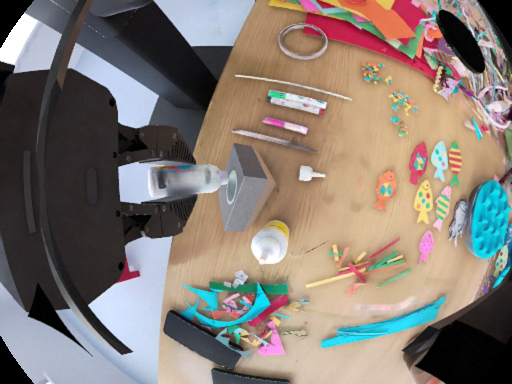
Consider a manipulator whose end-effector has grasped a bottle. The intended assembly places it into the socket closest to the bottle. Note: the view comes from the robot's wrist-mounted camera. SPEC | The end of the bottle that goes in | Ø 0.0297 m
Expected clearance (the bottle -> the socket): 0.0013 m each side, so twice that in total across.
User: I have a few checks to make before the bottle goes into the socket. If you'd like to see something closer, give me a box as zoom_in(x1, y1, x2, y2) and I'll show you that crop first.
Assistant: zoom_in(110, 90, 270, 250)
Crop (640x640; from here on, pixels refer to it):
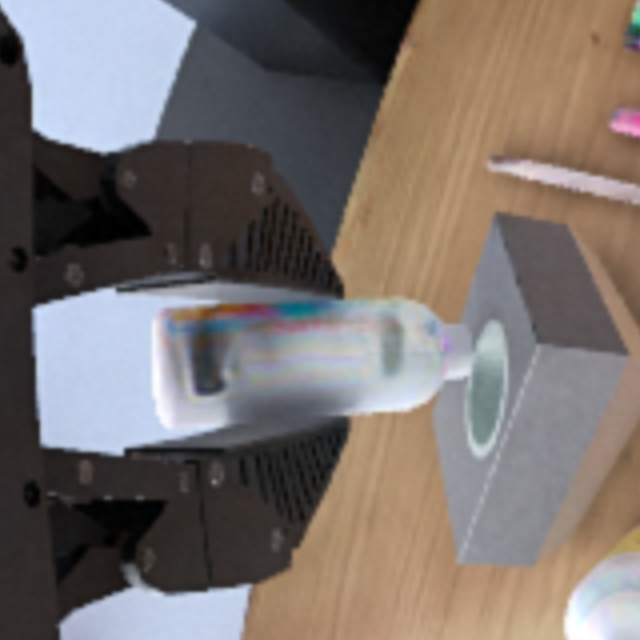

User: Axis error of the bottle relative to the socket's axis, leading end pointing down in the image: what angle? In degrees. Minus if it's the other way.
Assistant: -9

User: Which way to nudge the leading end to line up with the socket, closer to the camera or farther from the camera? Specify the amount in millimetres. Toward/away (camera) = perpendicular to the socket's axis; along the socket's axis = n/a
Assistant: Hard to tell from this view: somewhere between 23.0 mm closer and 6.0 mm closer. I'd look again from closer, or from another side.

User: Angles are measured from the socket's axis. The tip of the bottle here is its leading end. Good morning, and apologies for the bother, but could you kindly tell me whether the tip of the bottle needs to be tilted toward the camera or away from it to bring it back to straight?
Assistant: Toward

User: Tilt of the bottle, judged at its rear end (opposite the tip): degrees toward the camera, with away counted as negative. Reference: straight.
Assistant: 11°

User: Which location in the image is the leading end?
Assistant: [461, 350]

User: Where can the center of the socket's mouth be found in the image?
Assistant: [485, 388]

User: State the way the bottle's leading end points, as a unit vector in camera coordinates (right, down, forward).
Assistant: [0.83, -0.08, 0.56]

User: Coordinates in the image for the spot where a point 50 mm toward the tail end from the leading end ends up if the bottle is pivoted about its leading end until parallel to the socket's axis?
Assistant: [288, 330]

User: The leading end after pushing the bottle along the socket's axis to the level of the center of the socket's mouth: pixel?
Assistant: [479, 352]
